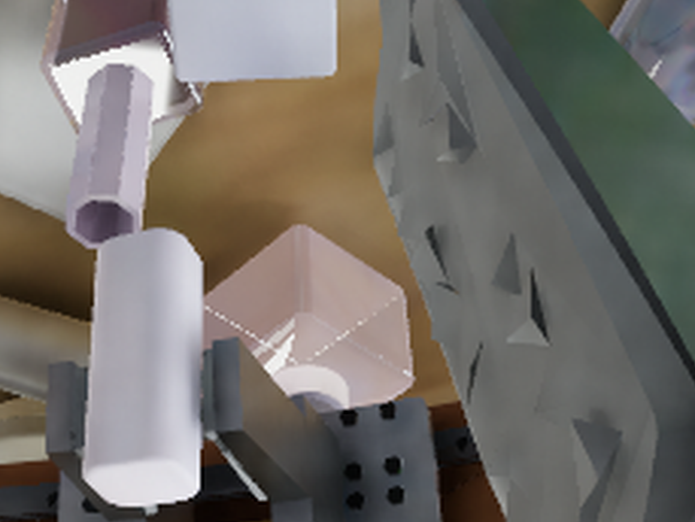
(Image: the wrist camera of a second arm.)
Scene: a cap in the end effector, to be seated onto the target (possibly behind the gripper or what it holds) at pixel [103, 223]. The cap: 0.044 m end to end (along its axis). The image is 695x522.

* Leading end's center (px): x=149, y=257
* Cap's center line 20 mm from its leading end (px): x=146, y=357
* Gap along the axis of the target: 9 mm
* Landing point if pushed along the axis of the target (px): x=153, y=222
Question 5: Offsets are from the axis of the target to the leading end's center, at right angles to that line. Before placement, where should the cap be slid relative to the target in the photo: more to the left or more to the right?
It should be slid more to the left.
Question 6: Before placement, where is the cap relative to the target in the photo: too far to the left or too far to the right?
It's too far to the right.
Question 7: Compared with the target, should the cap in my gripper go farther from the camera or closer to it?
It should go farther from the camera.
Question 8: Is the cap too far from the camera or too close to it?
Too close to the camera, by 2 mm.
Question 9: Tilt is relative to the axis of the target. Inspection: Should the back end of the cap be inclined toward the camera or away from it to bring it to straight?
The back end should be inclined 11° toward the camera.
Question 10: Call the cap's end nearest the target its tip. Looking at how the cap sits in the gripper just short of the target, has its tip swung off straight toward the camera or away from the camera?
Its tip has swung 11° toward the camera.
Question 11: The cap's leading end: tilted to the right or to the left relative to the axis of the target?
Left
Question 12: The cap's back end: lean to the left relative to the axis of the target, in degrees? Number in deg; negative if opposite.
-3
